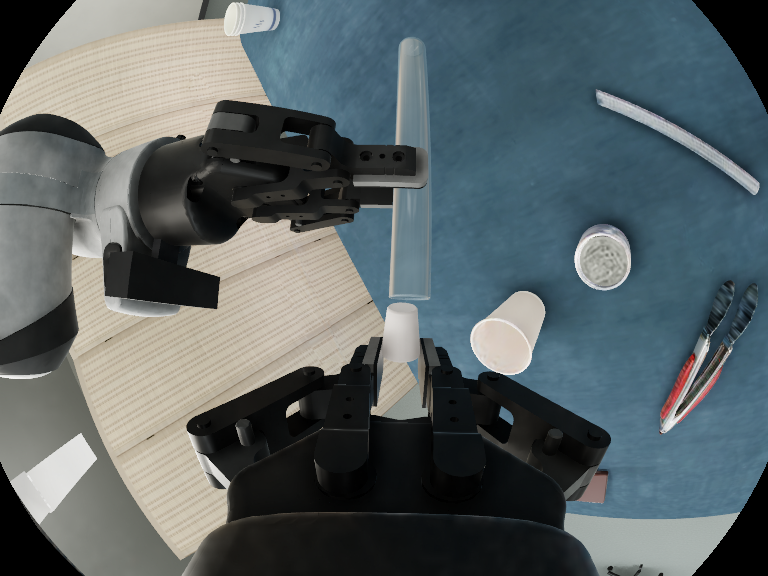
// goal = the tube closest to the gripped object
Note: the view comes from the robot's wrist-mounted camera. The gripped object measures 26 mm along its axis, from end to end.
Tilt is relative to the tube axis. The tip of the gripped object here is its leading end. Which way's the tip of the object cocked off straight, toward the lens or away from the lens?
Toward
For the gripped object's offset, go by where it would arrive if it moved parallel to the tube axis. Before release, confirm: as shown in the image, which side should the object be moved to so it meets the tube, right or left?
Right
